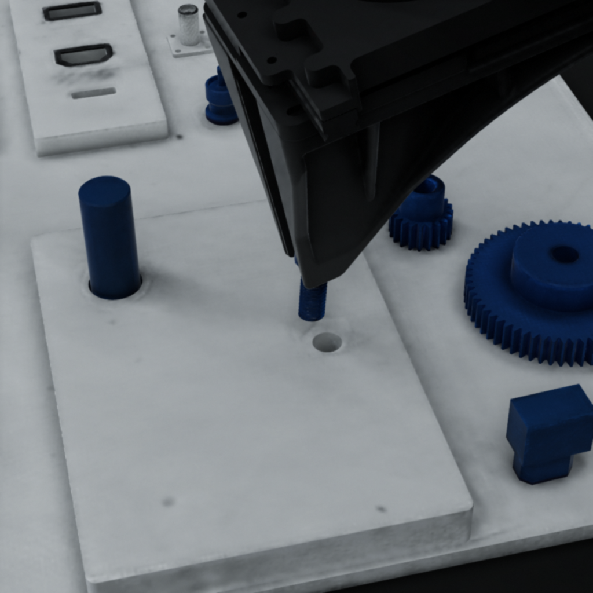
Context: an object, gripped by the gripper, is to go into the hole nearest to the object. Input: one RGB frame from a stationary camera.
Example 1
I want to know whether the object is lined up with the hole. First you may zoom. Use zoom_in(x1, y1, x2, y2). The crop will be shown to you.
zoom_in(280, 270, 380, 370)
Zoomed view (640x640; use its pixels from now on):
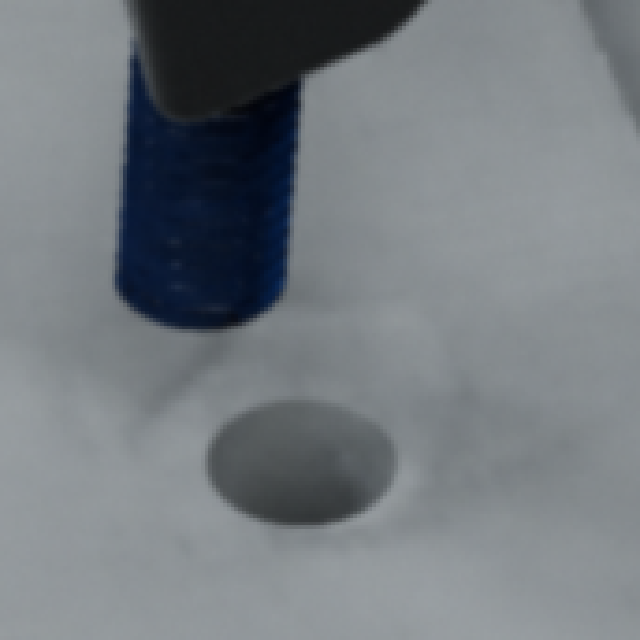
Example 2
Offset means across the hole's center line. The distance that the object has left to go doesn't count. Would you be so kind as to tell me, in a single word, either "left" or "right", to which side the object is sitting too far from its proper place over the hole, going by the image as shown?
left
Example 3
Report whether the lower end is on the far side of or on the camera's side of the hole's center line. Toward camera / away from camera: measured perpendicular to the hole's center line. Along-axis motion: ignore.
Far side
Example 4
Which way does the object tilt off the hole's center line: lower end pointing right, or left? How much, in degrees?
4° left
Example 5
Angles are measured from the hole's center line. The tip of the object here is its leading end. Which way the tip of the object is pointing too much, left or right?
It points too much to the left.
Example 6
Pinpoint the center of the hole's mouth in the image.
[301, 460]
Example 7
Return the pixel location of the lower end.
[200, 280]
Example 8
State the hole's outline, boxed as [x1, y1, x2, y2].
[208, 398, 395, 523]
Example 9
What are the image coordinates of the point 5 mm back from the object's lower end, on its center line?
[206, 198]
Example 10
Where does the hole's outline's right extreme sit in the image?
[396, 459]
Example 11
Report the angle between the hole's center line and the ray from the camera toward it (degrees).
48
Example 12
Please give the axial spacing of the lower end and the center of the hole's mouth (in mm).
7
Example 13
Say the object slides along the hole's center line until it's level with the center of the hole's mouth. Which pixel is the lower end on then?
[201, 385]
